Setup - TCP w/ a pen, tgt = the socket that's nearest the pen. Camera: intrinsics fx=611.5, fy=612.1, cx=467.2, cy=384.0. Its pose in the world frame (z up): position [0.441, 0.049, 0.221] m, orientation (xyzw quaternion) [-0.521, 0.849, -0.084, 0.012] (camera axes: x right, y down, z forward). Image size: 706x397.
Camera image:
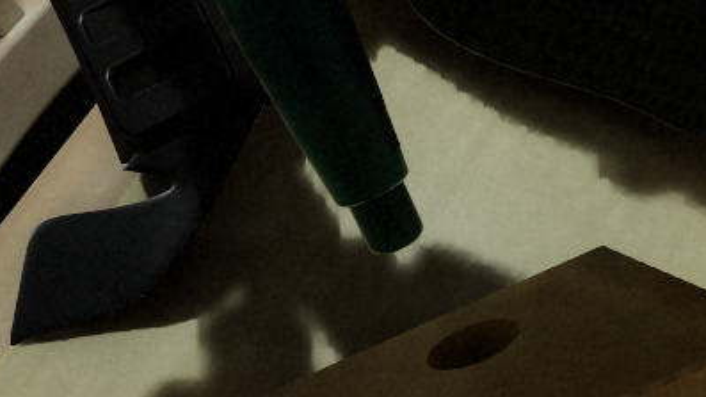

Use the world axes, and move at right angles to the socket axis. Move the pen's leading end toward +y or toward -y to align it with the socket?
-y
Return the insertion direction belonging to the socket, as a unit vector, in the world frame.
[-0.85, 0.00, -0.53]
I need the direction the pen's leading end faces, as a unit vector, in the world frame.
[-0.83, -0.05, -0.55]
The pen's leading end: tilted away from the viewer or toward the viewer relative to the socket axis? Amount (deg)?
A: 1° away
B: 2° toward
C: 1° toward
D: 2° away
D
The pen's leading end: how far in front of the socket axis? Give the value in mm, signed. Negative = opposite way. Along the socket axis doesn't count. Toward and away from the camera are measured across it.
-8.1
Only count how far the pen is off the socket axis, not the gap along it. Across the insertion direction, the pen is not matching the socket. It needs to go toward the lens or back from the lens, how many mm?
Toward the lens, 8.1 mm.
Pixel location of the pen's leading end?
(400, 244)
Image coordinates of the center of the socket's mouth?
(472, 343)
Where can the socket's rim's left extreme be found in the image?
(426, 362)
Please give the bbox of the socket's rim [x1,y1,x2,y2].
[426, 318, 519, 370]
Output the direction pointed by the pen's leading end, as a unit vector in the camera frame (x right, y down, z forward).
[0.39, 0.80, 0.46]
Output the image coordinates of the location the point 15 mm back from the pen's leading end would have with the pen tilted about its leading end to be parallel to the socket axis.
(352, 133)
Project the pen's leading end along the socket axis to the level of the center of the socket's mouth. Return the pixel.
(438, 334)
